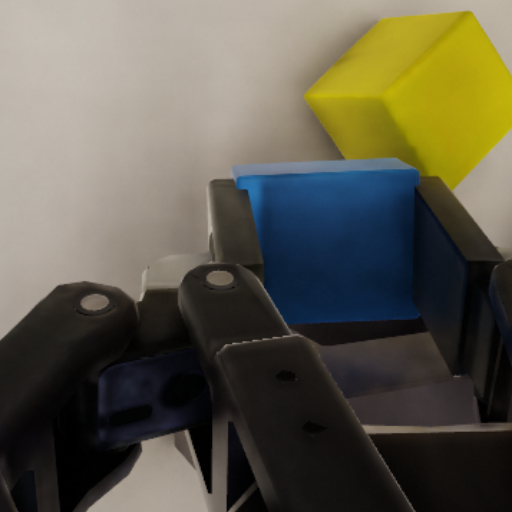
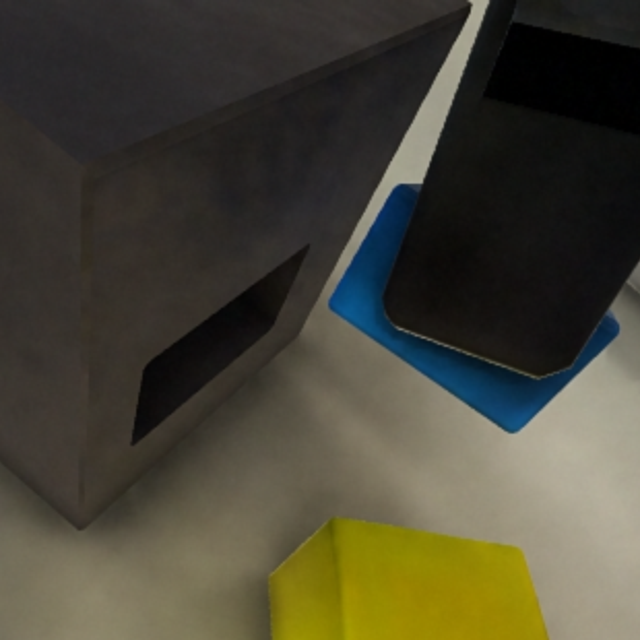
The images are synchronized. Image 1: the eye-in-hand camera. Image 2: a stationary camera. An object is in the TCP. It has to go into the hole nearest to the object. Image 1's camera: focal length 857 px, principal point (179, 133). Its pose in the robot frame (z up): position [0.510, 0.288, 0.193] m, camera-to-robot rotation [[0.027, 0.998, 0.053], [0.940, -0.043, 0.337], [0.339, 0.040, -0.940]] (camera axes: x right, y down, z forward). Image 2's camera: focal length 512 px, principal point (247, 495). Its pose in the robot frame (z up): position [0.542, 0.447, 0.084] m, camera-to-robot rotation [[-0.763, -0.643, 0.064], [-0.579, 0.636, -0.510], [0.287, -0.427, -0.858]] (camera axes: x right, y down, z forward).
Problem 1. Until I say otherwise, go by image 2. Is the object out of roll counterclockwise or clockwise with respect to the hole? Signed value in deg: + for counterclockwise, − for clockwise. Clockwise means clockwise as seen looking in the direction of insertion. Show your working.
Across its leading end, its midline runs from (358, 287) to (423, 179)
Matched to the hole, that would run from (364, 282) to (417, 183)
So it's rolled about 19° clockwise
Answer: -19
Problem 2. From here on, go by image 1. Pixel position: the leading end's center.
(323, 310)
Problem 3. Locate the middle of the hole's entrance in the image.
(376, 324)
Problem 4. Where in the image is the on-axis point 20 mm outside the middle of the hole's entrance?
(375, 237)
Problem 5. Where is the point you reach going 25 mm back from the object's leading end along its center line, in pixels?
(320, 188)
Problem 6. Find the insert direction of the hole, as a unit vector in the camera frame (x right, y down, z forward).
[0.03, 1.00, 0.05]
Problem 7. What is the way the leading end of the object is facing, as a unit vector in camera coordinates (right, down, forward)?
[0.04, 0.99, 0.12]
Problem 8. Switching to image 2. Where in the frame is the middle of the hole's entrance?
(222, 342)
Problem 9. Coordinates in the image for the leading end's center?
(388, 237)
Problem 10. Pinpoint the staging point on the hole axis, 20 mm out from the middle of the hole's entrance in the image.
(324, 426)
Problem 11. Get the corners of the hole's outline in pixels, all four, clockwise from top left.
(144, 365), (313, 239), (271, 328), (129, 449)
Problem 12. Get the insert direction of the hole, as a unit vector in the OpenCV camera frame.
[-0.76, -0.64, 0.06]
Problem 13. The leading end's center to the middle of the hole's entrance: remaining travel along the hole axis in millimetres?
9.4 mm
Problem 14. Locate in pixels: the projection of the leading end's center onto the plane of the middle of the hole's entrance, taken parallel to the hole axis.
(339, 198)
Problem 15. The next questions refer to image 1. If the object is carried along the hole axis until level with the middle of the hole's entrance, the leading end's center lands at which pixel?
(324, 356)
